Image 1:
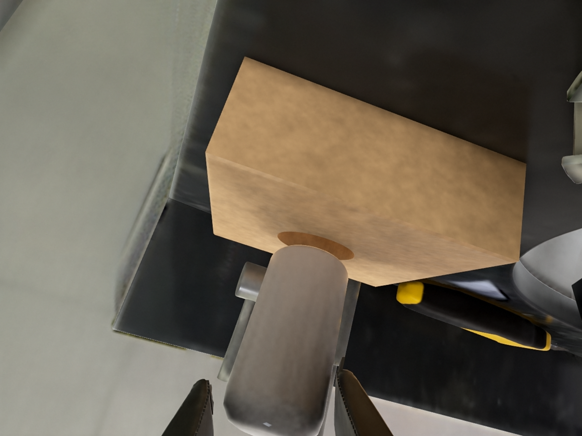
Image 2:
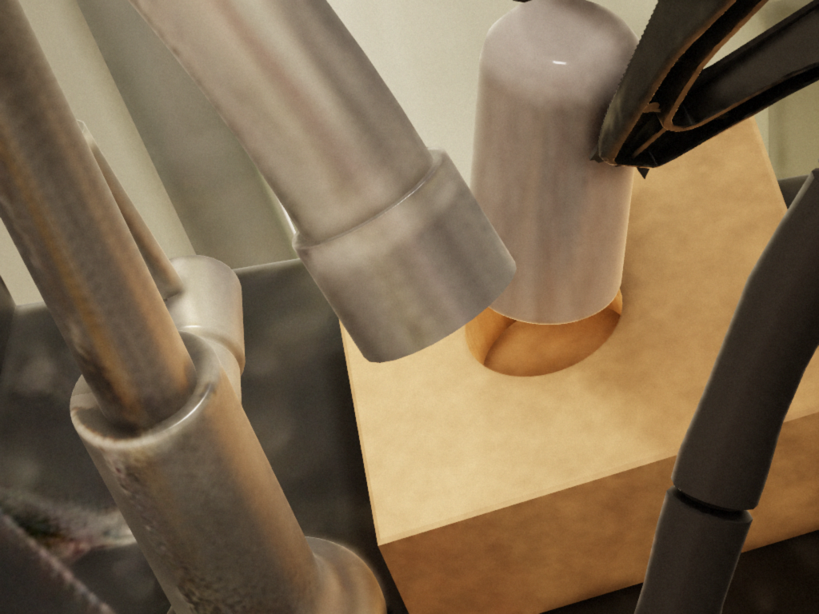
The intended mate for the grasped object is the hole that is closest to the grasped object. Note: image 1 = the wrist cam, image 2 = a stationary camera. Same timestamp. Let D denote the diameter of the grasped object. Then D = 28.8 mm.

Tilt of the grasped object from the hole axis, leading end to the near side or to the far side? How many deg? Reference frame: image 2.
2.2 deg to the near side
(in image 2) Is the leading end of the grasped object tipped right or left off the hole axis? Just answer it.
left
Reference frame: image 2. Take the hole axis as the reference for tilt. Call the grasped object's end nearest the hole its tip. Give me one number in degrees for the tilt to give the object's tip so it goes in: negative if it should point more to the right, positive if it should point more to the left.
-19.9°
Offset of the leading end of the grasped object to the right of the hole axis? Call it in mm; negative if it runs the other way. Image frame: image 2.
+2.1
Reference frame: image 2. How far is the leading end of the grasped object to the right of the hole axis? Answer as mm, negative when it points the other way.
+2.1
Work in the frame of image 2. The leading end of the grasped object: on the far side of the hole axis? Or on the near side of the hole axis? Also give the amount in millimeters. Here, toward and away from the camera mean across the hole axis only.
0.3 mm to the far side
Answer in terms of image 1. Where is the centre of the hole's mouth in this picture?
(315, 246)
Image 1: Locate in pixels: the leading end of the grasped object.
(309, 266)
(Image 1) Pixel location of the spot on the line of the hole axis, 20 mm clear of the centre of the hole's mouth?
(301, 298)
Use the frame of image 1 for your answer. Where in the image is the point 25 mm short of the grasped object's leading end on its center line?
(292, 331)
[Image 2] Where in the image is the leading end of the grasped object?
(541, 280)
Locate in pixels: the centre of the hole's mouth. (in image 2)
(543, 316)
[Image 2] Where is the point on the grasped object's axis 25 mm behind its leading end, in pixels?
(552, 168)
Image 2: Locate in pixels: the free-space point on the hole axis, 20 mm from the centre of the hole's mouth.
(515, 240)
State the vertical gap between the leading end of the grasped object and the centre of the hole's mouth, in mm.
8.3
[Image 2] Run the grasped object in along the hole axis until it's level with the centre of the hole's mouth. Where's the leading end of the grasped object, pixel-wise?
(553, 311)
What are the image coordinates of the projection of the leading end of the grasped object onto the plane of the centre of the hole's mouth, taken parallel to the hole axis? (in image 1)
(315, 245)
